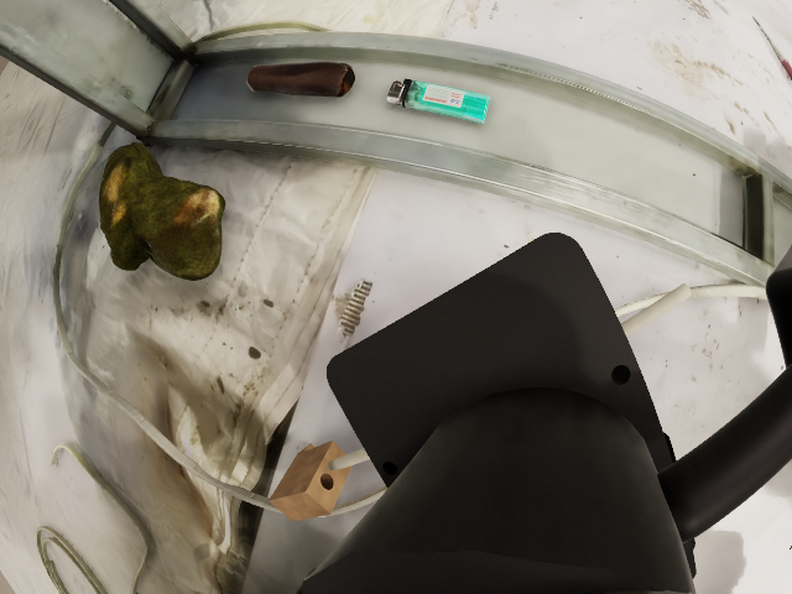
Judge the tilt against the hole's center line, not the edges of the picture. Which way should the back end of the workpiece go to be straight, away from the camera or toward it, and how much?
Toward the camera, 5 degrees.
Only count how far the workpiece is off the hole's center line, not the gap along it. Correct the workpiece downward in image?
Yes
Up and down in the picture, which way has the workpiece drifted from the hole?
Up
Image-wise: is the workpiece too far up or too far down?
Too far up
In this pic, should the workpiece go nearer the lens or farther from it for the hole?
Nearer
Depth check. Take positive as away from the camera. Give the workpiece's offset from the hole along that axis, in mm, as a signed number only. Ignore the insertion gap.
+5.4
